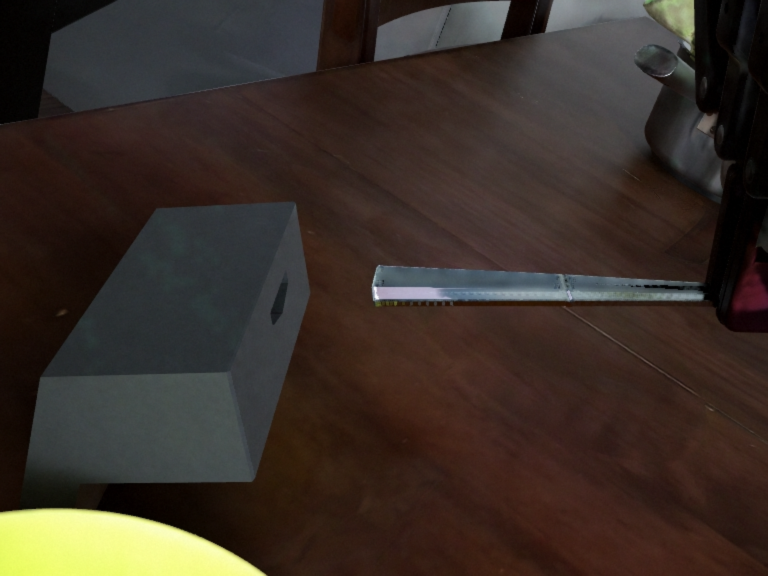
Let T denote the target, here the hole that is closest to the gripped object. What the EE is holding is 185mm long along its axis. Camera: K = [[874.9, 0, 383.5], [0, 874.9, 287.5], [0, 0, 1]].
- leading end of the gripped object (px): (371,287)
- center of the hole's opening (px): (280,301)
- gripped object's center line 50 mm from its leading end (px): (565,290)
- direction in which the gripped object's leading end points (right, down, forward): [-1.00, -0.01, 0.04]
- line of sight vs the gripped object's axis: 87°
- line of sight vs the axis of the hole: 76°
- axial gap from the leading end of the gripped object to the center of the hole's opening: 23.9 mm
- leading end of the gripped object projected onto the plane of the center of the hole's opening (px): (282,291)

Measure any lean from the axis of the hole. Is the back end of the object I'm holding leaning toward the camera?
No.

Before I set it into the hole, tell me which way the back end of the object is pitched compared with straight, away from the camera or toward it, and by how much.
Away from the camera by 5°

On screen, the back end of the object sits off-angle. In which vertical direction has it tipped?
Down

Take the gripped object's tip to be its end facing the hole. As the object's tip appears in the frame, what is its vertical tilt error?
Tip tilted up

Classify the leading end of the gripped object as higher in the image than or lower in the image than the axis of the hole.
higher

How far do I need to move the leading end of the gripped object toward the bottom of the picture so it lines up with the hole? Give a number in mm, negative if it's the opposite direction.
+2.7

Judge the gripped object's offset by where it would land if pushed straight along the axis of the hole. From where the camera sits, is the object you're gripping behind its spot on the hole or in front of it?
Behind

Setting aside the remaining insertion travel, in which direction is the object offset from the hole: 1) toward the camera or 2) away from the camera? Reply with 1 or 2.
2
